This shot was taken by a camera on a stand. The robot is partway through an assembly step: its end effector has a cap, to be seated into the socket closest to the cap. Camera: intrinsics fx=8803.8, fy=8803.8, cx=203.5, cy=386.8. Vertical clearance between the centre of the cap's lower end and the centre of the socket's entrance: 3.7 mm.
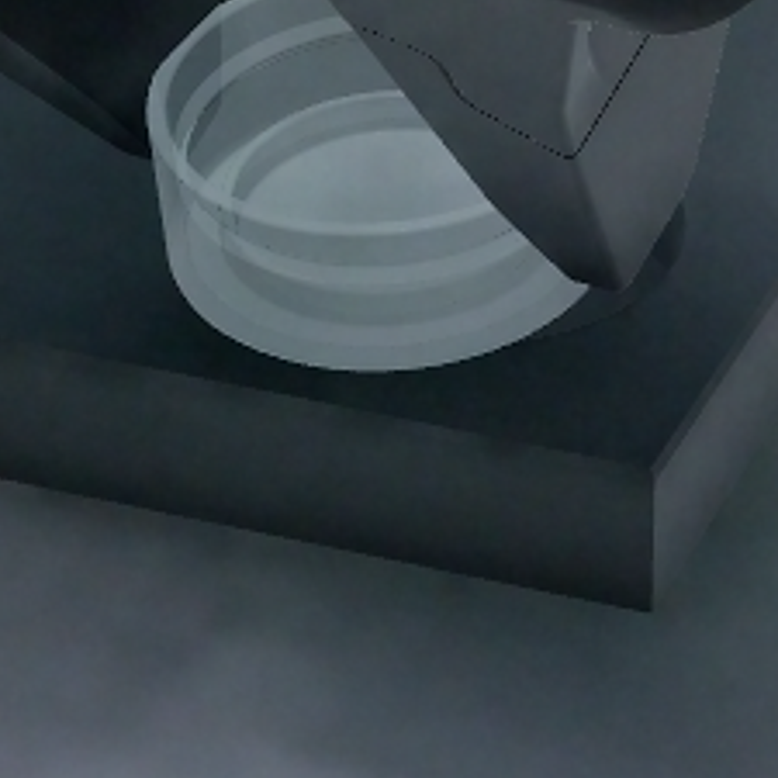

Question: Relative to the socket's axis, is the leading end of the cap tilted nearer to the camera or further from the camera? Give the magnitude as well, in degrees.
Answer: further, 6°
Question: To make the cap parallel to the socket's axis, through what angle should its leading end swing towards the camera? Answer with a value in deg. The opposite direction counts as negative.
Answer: 6
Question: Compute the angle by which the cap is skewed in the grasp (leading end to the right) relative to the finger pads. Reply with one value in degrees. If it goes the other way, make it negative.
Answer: 0
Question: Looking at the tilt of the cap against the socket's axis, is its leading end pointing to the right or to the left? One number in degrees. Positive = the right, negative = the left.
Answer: 4
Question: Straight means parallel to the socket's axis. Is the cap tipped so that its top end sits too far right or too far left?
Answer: left
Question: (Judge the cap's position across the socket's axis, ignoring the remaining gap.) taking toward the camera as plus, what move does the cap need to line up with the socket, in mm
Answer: -9 mm
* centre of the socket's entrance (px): (441, 220)
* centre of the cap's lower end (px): (393, 238)
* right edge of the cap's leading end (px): (619, 226)
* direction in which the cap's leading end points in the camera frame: [0.08, 0.79, 0.61]
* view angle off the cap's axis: 53°
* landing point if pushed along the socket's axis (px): (392, 287)
